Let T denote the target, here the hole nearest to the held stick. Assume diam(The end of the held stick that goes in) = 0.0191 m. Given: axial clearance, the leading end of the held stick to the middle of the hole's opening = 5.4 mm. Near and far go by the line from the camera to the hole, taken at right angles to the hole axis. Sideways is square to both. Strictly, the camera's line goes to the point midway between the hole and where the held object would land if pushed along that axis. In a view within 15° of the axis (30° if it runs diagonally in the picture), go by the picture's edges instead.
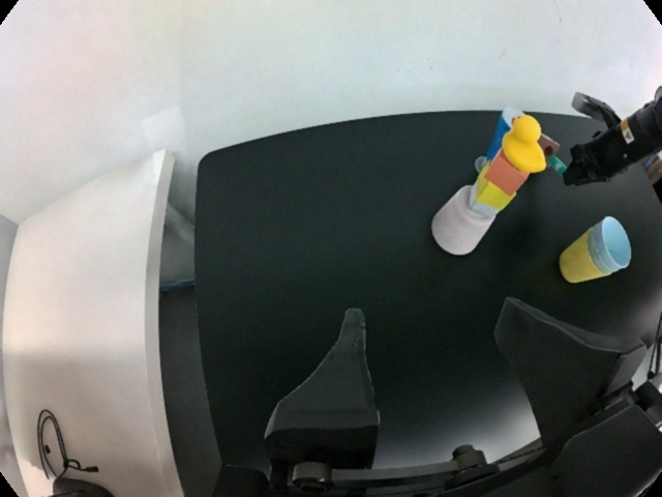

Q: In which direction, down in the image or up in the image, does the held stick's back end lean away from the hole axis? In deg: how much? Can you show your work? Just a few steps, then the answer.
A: Leading end at (551, 158)
30 mm back along its center line: (560, 167)
If it were straight, that would be at (559, 166)
The difference has a component of 0.5 px down in the image
At about 0.52 px/mm, that's 0.5 / 0.52 = 1.0 mm
Its back end leans asin(1.0 / 30) = 2° that way, so its leading end points up in the image
Answer: 2° down
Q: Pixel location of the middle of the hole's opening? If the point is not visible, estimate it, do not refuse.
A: (548, 151)
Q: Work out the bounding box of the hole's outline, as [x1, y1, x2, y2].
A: [544, 146, 553, 156]
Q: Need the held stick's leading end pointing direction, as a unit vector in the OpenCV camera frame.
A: [0.02, -0.72, 0.69]
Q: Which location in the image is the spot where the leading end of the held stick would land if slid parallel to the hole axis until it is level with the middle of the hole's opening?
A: (549, 157)
